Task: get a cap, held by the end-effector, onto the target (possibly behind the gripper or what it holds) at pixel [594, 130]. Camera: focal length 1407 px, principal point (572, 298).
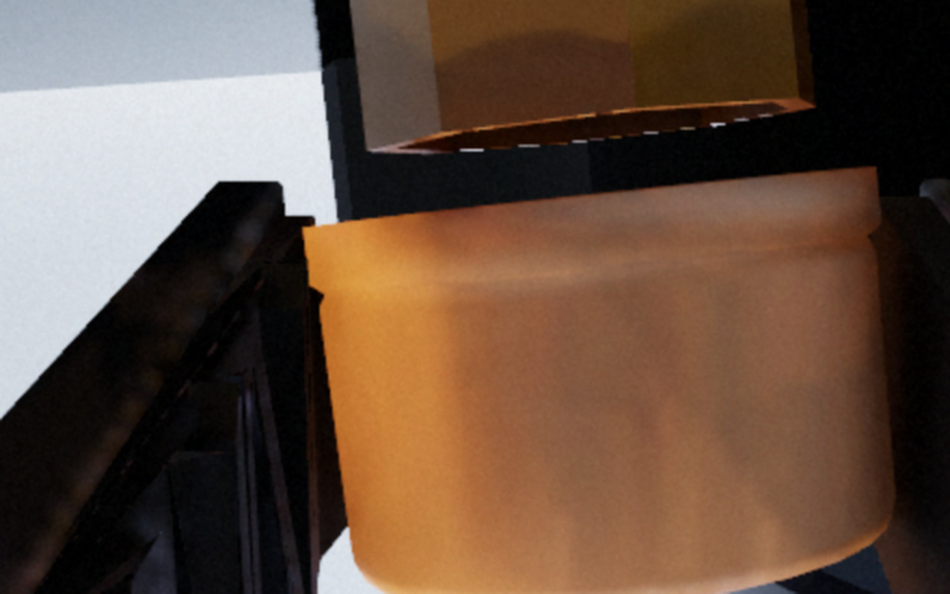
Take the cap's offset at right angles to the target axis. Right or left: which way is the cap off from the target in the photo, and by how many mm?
Left, 1 mm
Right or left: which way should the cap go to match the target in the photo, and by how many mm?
Right, 1 mm
